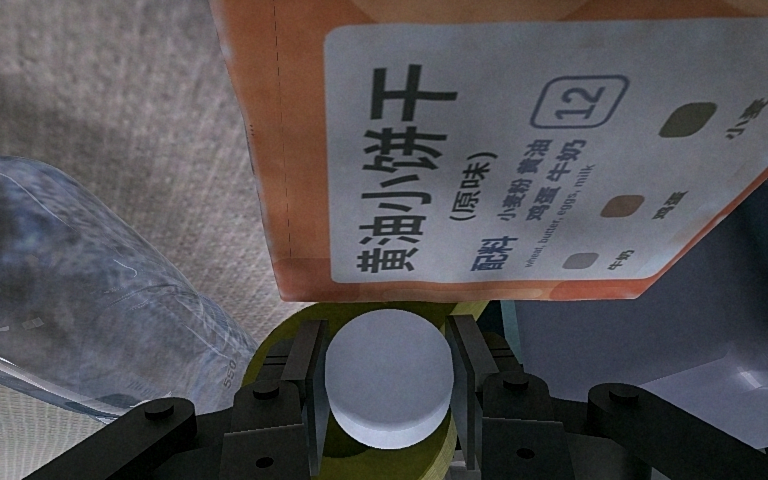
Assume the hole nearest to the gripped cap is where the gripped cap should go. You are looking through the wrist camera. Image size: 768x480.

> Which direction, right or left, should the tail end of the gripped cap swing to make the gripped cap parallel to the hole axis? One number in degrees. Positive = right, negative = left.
-8

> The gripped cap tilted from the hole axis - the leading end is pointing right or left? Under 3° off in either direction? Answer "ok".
left

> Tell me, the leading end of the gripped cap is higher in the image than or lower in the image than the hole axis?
lower

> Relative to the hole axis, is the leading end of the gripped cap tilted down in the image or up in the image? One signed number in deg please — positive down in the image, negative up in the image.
+8

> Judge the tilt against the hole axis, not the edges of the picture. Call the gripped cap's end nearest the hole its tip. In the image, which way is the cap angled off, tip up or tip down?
Tip down
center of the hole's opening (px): (341, 397)
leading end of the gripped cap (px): (389, 389)
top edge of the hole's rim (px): (343, 342)
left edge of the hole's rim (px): (286, 399)
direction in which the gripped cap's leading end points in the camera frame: [0.02, 0.61, 0.79]
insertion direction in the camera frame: [0.15, 0.48, 0.86]
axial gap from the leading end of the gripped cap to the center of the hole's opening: 13.6 mm
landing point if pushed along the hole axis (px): (396, 402)
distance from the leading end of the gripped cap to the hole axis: 15.8 mm
